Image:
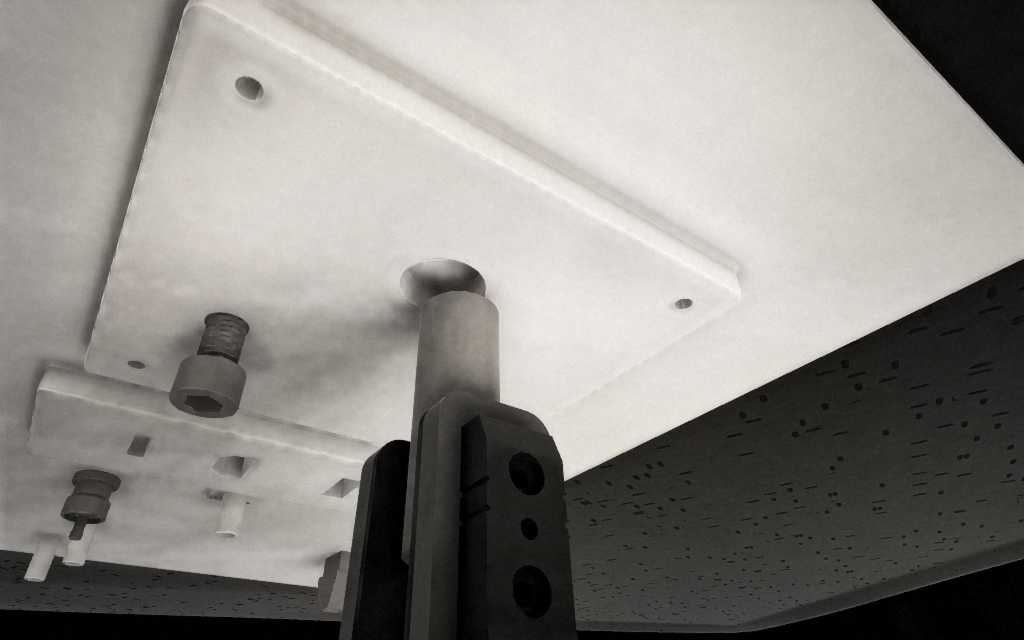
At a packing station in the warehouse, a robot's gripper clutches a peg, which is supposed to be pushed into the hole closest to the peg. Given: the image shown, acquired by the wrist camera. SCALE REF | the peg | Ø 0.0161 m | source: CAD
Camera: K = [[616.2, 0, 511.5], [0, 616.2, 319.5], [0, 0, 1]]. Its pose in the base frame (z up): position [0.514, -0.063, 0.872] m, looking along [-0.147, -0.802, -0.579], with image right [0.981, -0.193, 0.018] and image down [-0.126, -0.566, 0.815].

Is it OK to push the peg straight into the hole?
Not yet. Shift the peg 3.8 mm left and 4.9 mm toward the camera. Then guide it straight in.
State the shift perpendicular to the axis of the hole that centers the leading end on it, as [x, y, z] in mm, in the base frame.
[-2.2, 5.8, 0.0]
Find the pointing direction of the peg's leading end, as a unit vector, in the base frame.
[-0.01, -0.01, -1.00]
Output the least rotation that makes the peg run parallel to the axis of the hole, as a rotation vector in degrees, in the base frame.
[0, 0, 0]
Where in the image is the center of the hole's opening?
(442, 287)
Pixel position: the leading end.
(460, 313)
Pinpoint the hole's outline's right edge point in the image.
(485, 289)
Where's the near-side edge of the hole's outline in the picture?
(443, 259)
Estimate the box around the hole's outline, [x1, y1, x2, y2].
[399, 259, 485, 312]
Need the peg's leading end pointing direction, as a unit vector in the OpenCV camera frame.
[-0.02, -0.81, 0.58]
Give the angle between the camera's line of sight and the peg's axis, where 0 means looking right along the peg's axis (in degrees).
54 deg
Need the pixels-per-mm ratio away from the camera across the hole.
3.1
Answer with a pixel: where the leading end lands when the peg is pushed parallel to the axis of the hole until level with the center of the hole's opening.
(460, 302)
